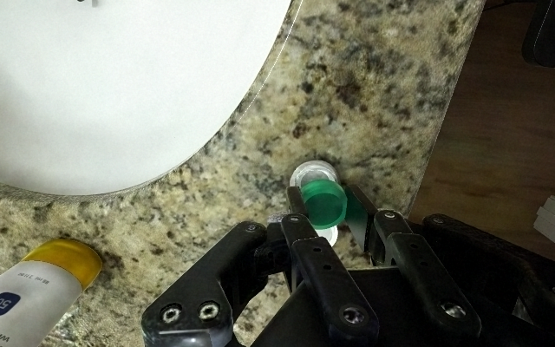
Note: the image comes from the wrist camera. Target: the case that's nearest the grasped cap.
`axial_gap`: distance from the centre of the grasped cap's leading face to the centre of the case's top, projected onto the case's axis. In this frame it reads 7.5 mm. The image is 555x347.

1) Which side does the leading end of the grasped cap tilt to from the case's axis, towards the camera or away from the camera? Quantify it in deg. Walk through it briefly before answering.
Leading end at (319, 200)
10 mm back along its center line: (322, 210)
If it were straight, that would be at (321, 209)
The difference has a component of 2.3 px away from the camera
At about 1.53 px/mm, that's 2.3 / 1.53 = 1.5 mm
Its tail end leans asin(1.5 / 10) = 9° that way, so its leading end points towards the camera
Answer: towards, 9 deg

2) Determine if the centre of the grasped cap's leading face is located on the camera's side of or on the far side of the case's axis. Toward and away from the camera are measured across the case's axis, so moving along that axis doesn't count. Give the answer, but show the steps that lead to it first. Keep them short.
Leading end at (319, 200), case at (316, 188)
Gap along the axis ≈ 7.5 mm
Pushed straight on, it lands at (318, 195)
Its miss has a component of 7.3 px away from the camera
Scale that way ≈ 1.44 px/mm
Offset = 7.3 / 1.44 = 5.1 mm
Answer: far side

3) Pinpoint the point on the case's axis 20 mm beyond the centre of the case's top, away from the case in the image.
(319, 203)
